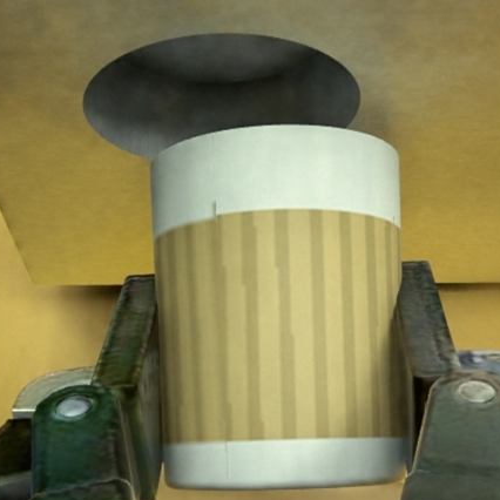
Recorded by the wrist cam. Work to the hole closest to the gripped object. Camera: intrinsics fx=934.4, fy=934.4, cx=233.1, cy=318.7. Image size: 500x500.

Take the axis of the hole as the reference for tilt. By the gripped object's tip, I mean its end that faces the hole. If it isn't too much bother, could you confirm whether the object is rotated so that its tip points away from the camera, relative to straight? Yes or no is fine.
No

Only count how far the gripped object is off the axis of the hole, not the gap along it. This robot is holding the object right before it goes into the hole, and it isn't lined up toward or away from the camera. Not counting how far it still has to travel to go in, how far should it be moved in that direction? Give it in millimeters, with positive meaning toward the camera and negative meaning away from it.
+13.6 mm

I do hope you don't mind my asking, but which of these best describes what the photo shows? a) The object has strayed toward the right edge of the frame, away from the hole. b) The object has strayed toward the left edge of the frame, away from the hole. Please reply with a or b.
a
